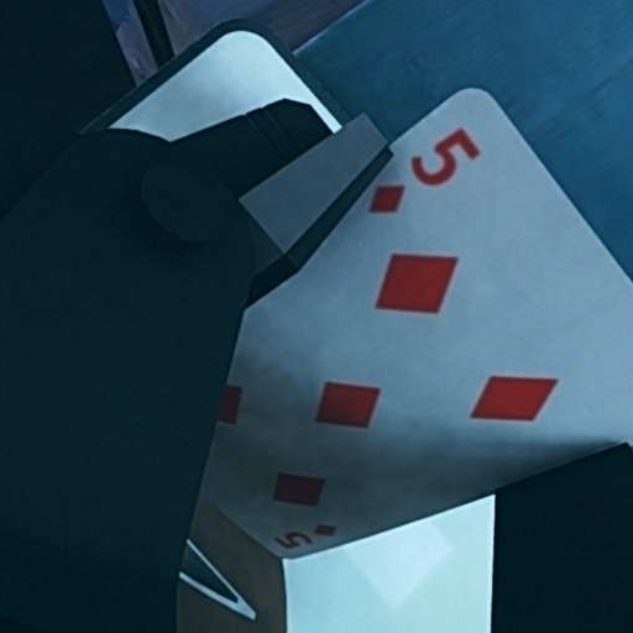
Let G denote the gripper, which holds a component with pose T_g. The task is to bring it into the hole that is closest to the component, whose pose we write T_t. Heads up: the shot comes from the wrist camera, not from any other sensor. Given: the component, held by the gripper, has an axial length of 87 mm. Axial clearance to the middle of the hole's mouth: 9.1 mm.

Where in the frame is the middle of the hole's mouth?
[134, 509]
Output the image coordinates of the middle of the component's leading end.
[193, 473]
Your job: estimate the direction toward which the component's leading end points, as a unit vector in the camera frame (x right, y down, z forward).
[-0.71, 0.53, 0.47]
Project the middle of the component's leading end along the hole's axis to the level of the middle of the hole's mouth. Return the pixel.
[160, 496]
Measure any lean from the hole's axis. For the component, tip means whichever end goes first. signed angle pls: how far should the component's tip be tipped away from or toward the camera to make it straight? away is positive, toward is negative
-17°
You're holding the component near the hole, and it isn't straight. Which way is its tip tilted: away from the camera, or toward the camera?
away
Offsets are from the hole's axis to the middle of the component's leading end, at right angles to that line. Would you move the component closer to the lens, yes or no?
Yes
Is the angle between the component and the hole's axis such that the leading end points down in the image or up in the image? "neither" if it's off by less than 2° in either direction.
Up
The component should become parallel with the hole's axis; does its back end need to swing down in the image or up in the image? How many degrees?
5° up
